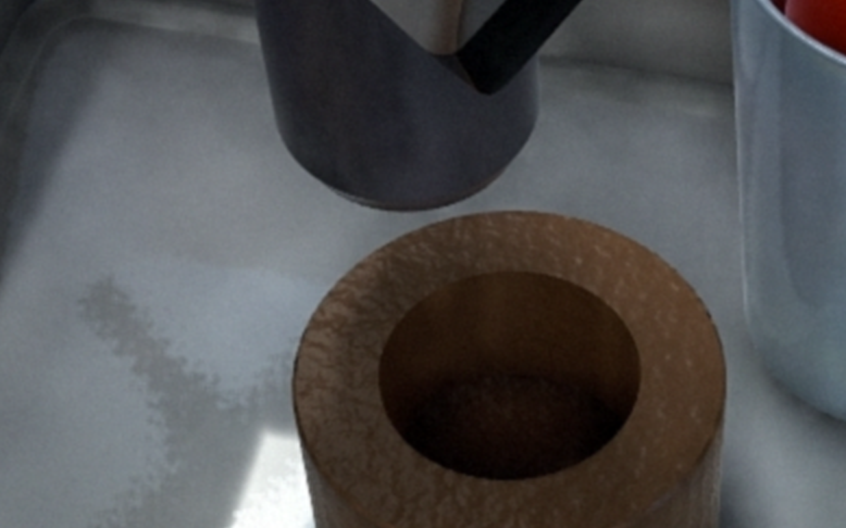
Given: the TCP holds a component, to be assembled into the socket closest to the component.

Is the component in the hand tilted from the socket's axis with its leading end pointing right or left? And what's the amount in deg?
1° right
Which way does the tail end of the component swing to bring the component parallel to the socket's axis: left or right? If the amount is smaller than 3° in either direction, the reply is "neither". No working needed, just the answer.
neither
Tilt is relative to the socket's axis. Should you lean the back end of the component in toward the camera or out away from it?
away
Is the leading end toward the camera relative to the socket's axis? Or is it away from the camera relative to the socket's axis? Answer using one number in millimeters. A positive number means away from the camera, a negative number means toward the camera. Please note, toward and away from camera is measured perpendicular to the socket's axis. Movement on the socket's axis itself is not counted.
19
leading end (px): (410,125)
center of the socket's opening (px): (509,372)
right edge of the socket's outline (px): (640,362)
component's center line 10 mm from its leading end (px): (403,60)
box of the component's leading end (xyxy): [293, 38, 527, 216]
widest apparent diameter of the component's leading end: 235 px
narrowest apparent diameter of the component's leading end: 177 px
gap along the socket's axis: 20 mm
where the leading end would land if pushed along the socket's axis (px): (423,248)
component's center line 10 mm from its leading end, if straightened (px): (404,58)
